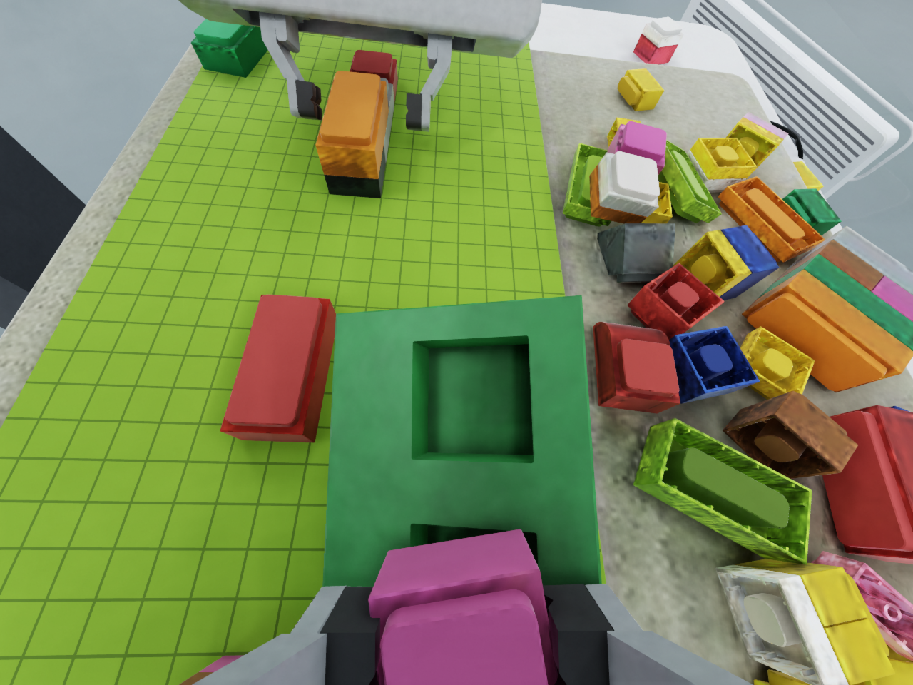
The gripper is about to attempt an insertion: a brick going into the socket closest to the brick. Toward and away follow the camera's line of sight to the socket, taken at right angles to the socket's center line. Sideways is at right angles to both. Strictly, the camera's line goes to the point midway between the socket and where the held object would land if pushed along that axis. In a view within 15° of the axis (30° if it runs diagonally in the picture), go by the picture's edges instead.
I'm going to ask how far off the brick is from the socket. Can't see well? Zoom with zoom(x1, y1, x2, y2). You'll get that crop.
zoom(370, 445, 610, 685)
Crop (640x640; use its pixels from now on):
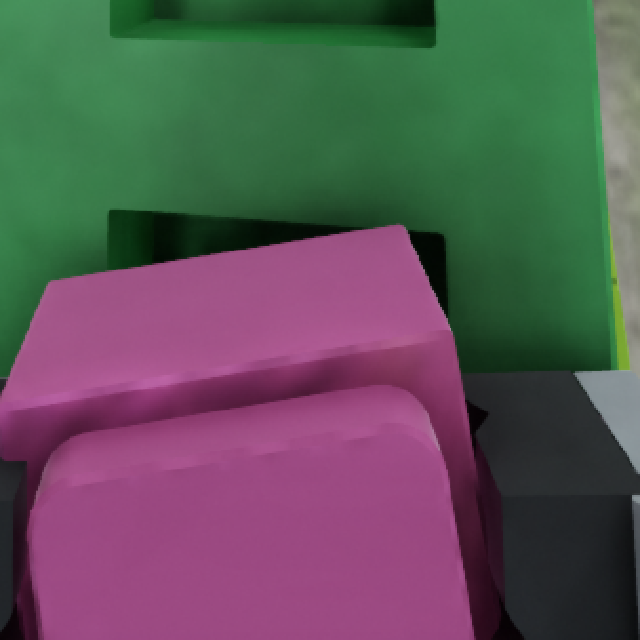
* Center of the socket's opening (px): (271, 410)
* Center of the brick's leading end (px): (253, 444)
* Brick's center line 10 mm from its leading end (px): (256, 527)
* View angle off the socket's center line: 28 degrees
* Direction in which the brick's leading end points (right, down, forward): [0.00, 0.12, 0.99]
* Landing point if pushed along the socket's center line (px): (267, 408)
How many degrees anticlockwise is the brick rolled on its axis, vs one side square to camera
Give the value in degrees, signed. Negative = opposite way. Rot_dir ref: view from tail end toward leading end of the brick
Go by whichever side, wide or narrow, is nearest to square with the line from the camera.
7
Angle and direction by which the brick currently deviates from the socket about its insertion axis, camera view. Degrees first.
8° counterclockwise
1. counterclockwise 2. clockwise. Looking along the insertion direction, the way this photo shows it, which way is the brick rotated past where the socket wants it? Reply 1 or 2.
1
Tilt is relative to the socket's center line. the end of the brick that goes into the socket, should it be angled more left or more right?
right
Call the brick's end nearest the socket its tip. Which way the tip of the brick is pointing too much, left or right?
It points too much to the left.
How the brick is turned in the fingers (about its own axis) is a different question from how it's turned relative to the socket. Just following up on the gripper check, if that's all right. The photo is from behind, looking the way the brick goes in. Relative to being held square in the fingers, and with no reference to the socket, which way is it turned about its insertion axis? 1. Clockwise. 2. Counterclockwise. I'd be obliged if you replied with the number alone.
2
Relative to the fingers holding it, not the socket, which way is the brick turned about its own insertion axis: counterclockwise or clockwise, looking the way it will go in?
Counterclockwise
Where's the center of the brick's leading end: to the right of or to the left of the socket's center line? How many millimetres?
0.4 mm left
